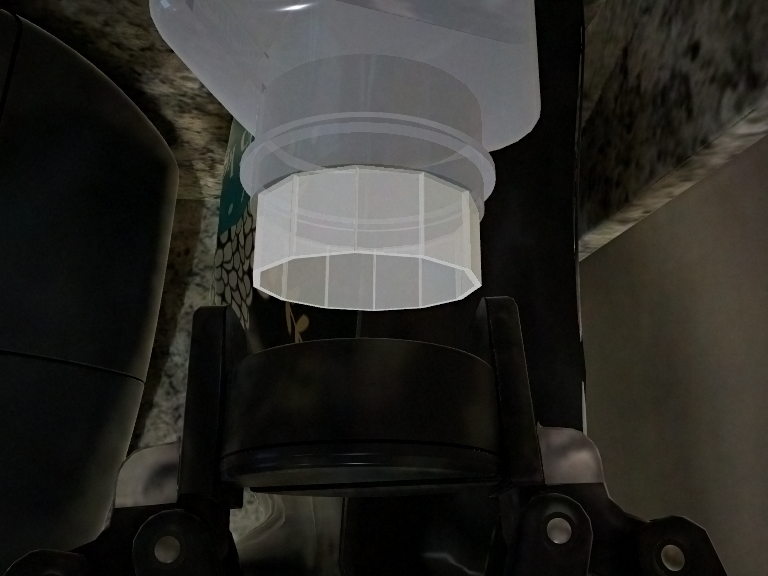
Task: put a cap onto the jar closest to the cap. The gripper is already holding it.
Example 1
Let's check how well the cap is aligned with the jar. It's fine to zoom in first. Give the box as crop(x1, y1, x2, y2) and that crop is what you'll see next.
crop(200, 130, 590, 520)
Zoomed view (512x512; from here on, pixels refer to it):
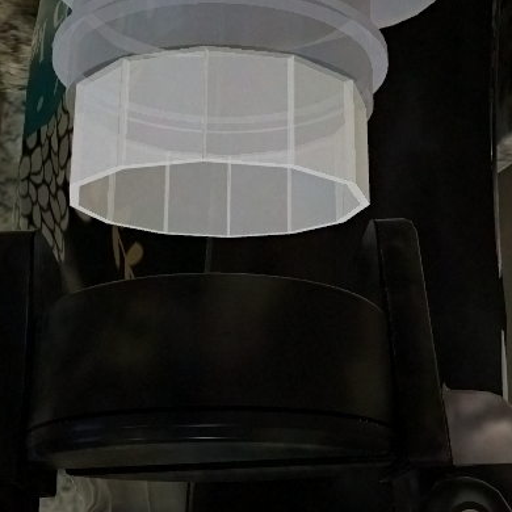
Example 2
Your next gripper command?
Tilt the cap's rear end 10 degrees to the far side, pivoting on its leading end. Shift the cap 3.1 mm to the near side. Then guide it straight on.
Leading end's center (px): (213, 328)
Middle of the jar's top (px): (218, 205)
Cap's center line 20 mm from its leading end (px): (213, 463)
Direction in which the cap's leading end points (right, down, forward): [-0.01, -0.91, 0.41]
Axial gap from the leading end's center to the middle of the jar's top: 18.9 mm
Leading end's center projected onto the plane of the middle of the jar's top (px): (215, 210)
